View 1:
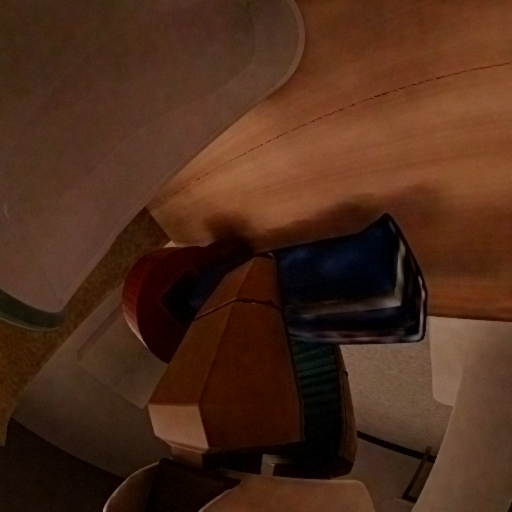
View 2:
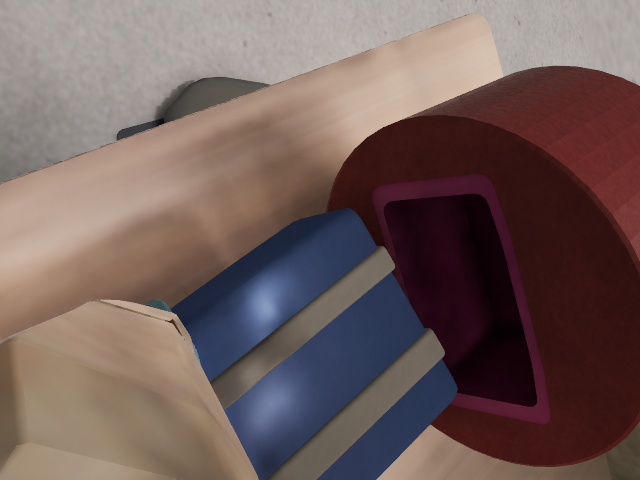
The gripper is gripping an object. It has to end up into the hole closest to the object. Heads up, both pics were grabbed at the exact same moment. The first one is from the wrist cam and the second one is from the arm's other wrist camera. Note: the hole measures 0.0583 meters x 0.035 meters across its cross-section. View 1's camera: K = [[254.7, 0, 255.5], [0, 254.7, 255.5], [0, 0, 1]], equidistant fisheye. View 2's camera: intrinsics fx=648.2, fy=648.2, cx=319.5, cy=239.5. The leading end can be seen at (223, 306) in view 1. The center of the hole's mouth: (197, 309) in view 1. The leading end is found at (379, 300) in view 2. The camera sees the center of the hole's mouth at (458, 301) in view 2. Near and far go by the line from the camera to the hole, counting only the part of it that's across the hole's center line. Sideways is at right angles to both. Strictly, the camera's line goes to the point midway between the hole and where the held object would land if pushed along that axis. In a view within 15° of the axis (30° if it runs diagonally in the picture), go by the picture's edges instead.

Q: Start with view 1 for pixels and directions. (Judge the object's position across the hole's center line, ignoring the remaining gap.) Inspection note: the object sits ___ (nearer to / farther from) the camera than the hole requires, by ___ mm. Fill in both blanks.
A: Farther from, 11.7 mm
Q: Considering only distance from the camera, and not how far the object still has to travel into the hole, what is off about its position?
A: It is too far from the camera
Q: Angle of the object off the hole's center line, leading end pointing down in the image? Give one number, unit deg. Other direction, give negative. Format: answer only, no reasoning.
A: +12
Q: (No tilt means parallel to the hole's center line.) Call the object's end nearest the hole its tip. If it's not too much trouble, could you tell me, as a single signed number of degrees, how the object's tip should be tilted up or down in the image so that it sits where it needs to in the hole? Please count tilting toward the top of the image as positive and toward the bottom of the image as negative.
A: +12°
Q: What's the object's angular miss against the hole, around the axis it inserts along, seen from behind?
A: 9 degrees counterclockwise
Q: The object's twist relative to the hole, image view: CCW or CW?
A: CCW
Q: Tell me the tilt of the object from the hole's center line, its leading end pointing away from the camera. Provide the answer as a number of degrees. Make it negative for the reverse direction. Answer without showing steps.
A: +6
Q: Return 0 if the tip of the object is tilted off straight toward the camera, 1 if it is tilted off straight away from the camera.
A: 1
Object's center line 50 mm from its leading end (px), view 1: (266, 302)
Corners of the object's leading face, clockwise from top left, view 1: (206, 268), (256, 307), (240, 341), (184, 304)
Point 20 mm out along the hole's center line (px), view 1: (210, 315)
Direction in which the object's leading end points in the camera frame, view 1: [-0.63, 0.21, 0.75]
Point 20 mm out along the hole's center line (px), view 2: (412, 337)
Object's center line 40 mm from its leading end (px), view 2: (263, 397)
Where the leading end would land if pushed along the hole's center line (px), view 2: (413, 277)
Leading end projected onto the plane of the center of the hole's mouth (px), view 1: (213, 303)
